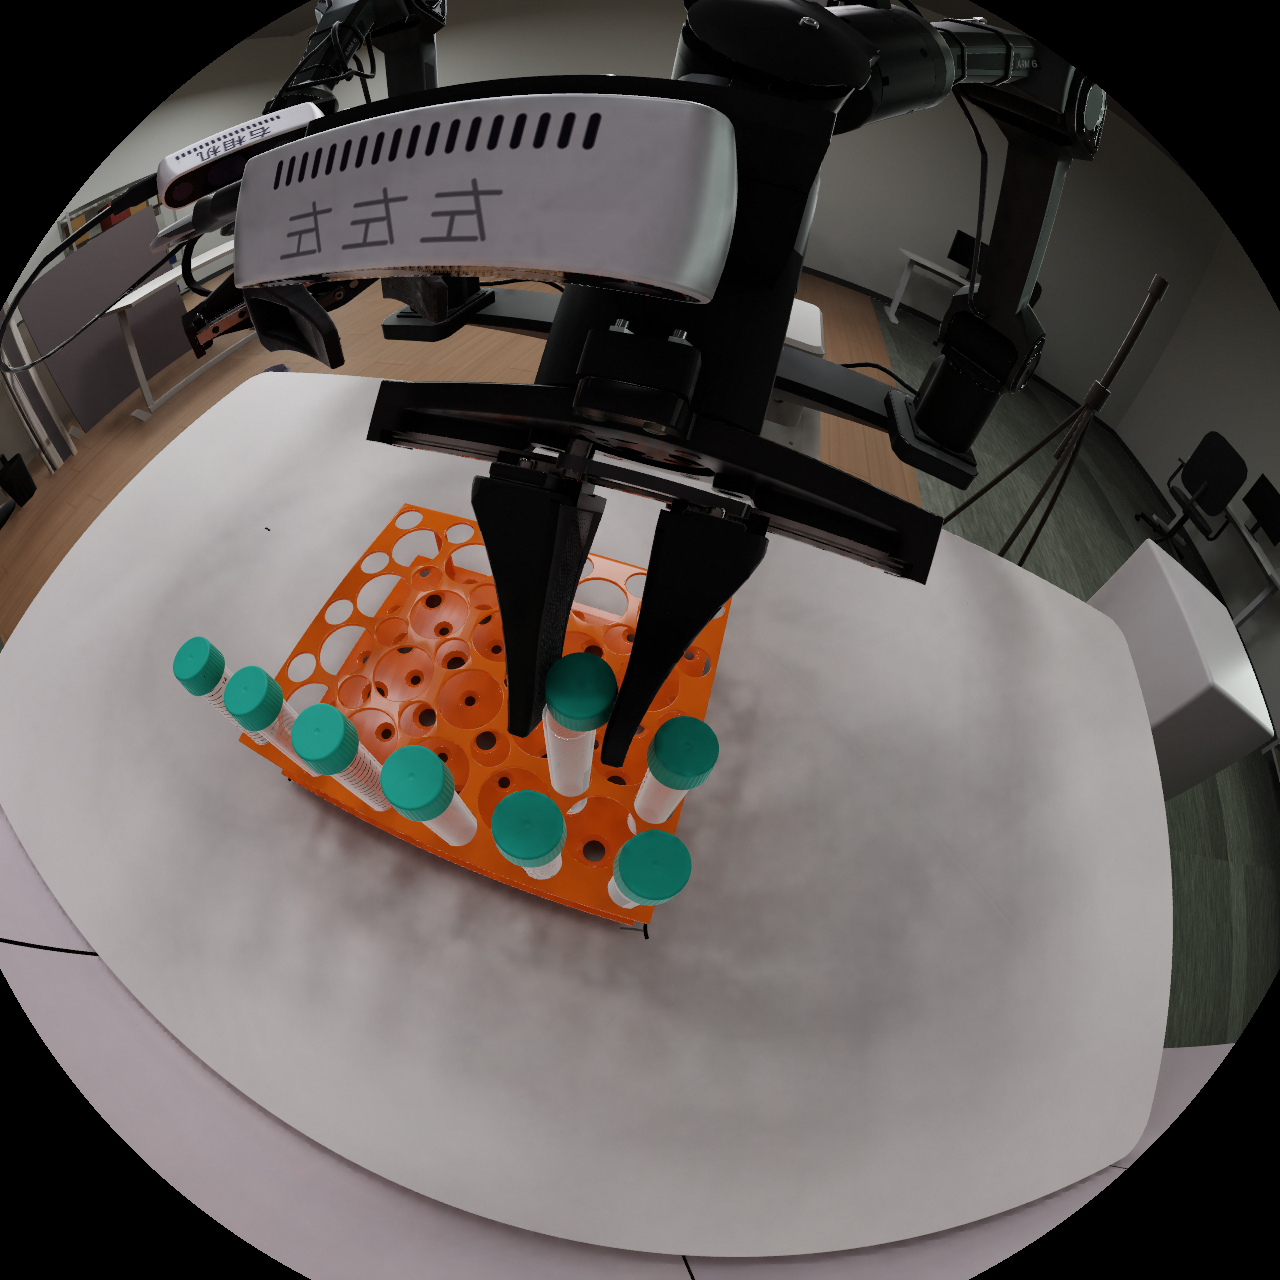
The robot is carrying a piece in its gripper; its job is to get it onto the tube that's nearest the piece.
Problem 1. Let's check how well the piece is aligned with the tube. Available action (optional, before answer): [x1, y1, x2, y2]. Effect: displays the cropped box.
[500, 640, 660, 800]
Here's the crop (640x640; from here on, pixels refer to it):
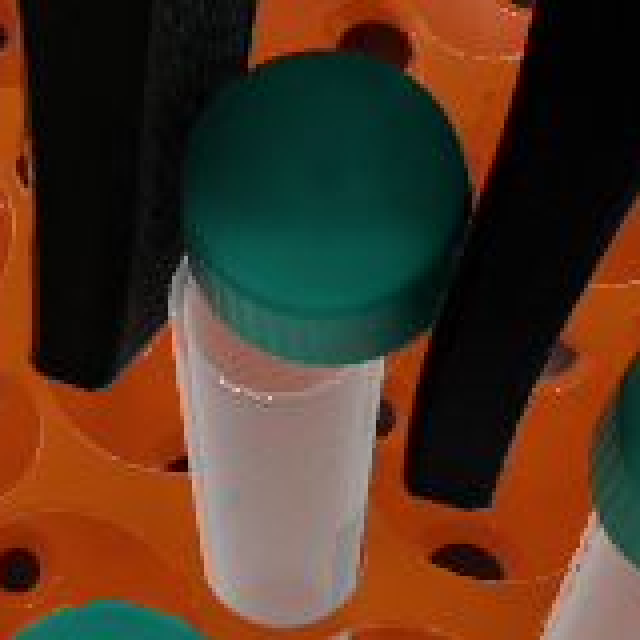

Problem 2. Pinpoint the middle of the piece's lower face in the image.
(329, 228)

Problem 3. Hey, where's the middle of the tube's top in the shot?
(279, 304)

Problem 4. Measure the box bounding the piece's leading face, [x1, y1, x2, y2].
[185, 93, 473, 368]

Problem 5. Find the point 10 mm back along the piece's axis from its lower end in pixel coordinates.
(323, 183)

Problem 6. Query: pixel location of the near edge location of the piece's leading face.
(326, 368)

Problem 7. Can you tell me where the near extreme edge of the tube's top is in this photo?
(275, 407)

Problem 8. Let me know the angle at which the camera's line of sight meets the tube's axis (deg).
25°

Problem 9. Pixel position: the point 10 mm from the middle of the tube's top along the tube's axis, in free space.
(279, 244)

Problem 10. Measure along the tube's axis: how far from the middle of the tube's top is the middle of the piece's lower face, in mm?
4.0 mm

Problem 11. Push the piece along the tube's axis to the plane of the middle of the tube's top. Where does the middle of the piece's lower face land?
(327, 252)

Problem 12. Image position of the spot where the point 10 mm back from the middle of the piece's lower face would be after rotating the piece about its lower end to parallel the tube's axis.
(332, 162)

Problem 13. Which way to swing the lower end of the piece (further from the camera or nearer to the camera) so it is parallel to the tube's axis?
nearer

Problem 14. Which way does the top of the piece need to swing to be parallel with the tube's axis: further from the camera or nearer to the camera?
further

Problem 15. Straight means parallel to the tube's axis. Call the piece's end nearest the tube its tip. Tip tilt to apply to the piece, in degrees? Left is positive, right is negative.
+3°

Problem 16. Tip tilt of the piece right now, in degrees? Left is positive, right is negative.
-3°

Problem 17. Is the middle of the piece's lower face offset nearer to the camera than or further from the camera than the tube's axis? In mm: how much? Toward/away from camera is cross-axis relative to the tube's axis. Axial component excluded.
further, 4.5 mm

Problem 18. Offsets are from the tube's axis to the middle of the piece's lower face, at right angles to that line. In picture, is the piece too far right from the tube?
Yes
